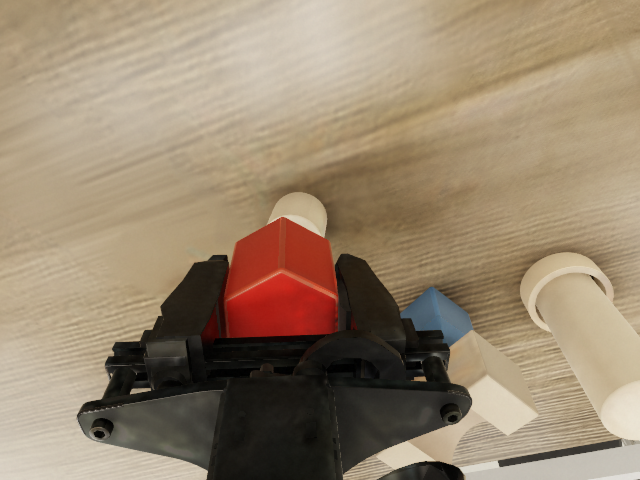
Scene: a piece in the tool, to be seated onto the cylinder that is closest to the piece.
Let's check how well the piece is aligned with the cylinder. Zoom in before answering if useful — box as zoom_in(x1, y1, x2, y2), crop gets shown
zoom_in(170, 160, 370, 360)
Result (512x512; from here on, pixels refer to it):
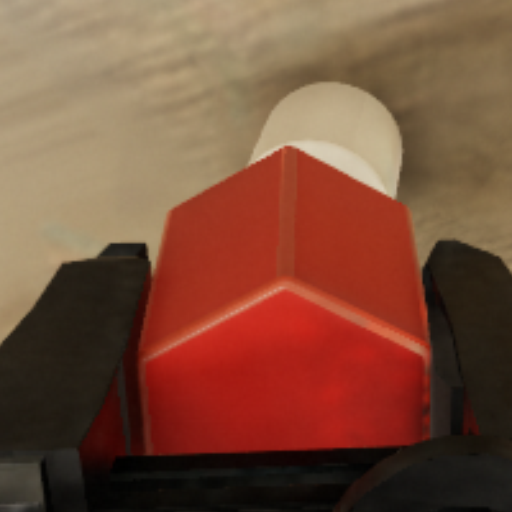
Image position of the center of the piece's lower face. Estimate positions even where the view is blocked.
(291, 267)
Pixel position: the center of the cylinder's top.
(312, 213)
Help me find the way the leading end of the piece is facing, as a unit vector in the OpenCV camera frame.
[-0.06, -0.47, 0.88]
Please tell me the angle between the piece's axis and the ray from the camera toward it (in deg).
31
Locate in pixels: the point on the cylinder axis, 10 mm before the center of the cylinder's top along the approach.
(305, 238)
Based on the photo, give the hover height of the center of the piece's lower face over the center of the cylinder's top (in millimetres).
27
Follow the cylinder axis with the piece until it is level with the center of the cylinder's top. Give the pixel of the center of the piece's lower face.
(314, 193)
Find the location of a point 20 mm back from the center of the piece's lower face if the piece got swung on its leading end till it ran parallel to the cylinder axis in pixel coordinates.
(271, 334)
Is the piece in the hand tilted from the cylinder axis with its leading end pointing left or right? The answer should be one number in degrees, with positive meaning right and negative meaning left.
-8
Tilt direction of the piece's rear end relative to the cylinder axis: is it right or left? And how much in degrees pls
8° right
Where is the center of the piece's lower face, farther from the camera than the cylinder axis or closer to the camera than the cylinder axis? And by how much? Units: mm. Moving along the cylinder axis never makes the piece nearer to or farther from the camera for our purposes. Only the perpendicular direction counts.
4 mm closer
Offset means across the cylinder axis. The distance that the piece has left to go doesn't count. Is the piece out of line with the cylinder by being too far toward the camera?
Yes
